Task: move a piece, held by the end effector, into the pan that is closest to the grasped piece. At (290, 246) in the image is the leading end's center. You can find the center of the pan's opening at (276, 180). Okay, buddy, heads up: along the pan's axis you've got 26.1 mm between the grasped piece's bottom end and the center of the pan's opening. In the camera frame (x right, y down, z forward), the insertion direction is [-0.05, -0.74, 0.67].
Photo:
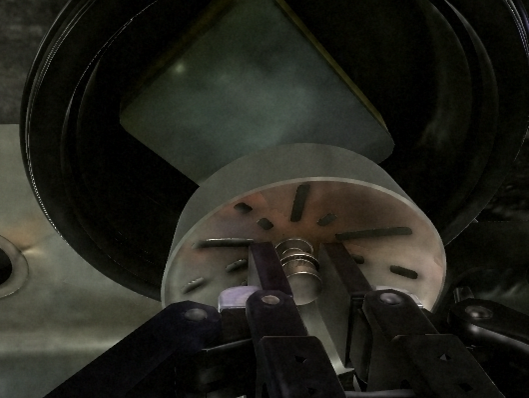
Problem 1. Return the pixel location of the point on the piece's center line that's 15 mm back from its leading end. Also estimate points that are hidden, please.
(297, 277)

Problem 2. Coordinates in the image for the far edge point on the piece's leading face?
(306, 323)

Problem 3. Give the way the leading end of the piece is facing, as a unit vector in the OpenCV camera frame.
[-0.03, -0.63, 0.78]

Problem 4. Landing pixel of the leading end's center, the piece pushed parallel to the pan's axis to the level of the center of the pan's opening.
(279, 193)

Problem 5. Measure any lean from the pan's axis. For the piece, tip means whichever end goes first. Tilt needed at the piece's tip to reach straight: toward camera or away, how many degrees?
Toward, 9°

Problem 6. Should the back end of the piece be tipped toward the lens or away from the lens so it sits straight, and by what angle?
Away from the lens, 9°

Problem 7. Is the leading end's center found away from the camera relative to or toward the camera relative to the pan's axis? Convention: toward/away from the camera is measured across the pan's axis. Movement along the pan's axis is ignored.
Away

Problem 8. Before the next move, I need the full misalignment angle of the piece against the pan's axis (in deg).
9
